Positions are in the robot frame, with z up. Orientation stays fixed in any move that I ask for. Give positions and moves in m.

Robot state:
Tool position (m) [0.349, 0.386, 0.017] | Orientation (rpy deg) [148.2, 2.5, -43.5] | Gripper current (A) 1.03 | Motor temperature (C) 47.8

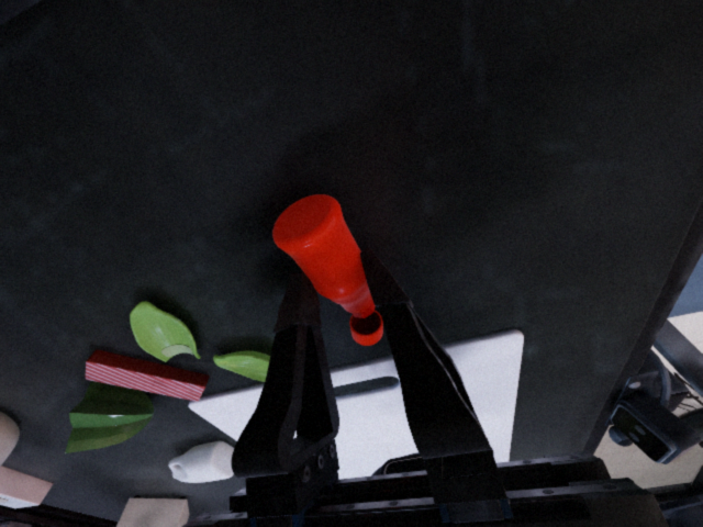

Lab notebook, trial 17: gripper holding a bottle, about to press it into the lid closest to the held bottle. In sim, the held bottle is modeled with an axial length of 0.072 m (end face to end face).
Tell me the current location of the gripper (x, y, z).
[0.349, 0.386, 0.017]

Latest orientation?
[148.2, 2.5, -43.5]
